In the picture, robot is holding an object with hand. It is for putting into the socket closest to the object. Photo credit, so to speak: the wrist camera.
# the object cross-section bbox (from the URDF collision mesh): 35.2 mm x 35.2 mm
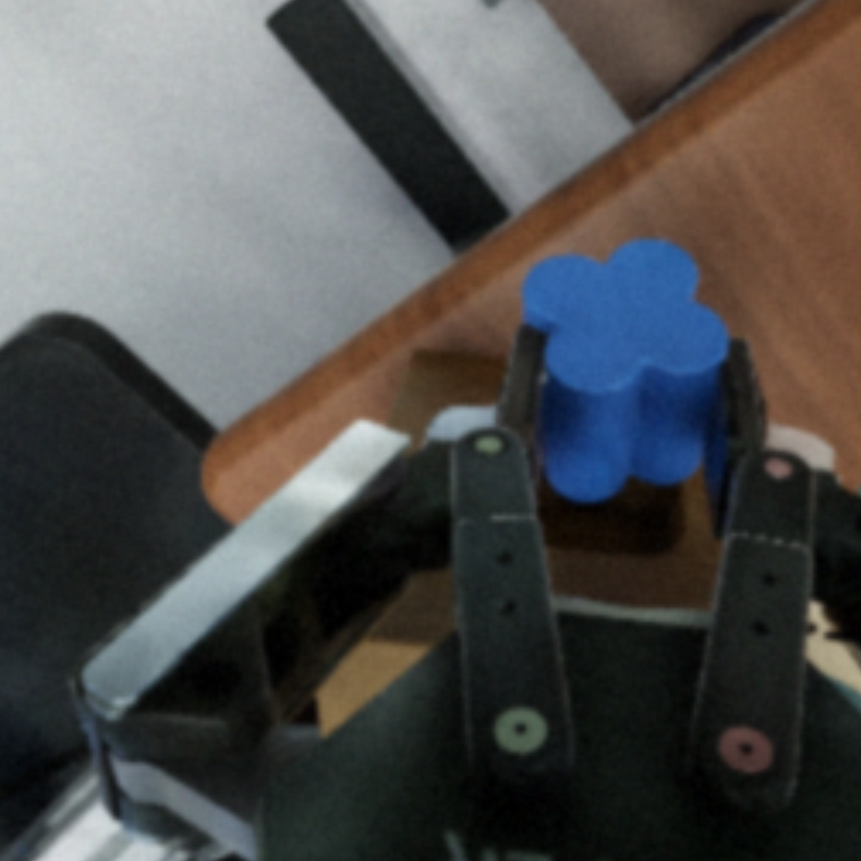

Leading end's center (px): (612, 427)
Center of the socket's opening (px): (598, 492)
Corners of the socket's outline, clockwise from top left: (521, 433), (682, 447), (687, 560), (502, 543)
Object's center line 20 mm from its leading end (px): (617, 372)
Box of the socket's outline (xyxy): [502, 433, 687, 560]
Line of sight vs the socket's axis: 50°
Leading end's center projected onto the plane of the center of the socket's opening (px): (606, 493)
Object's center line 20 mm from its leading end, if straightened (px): (620, 351)
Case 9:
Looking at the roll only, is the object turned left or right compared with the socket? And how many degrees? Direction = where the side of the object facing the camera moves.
20° right
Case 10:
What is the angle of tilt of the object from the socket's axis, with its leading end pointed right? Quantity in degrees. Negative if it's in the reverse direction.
0
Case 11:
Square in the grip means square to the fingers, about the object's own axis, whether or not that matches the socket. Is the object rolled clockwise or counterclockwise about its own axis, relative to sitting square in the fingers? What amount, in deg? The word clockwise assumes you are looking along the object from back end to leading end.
20° counterclockwise
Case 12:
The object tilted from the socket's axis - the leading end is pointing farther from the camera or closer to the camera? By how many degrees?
19° farther
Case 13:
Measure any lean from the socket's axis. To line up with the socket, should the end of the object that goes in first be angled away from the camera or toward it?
toward
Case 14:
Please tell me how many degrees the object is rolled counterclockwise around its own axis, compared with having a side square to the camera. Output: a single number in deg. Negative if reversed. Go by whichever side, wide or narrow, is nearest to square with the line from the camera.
+22
